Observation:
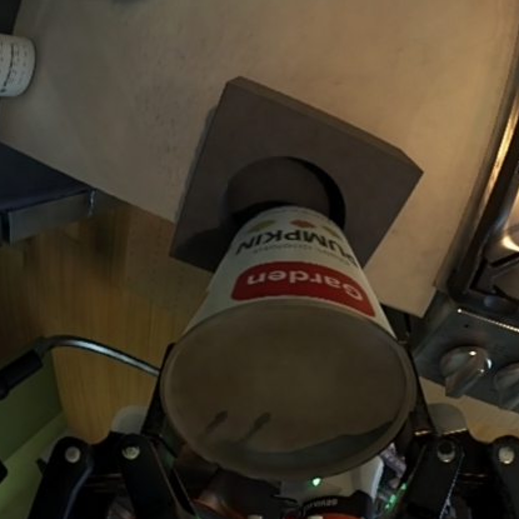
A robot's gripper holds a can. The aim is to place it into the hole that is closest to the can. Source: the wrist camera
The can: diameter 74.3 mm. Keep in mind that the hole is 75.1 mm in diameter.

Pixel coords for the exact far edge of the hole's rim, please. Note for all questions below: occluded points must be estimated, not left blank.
[280, 270]

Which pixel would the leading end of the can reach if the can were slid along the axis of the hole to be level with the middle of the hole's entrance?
[289, 252]

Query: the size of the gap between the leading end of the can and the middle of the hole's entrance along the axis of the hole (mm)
16.9 mm

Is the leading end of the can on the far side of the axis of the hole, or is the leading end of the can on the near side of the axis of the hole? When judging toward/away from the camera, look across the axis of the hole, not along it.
Far side

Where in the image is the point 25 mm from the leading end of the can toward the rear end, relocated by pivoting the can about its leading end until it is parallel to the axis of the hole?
[289, 297]

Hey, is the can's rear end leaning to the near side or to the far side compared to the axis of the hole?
Near side

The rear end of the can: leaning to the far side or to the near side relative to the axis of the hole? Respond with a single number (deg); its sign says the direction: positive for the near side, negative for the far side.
14

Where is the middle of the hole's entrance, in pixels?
[281, 218]

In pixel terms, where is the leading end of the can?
[289, 268]
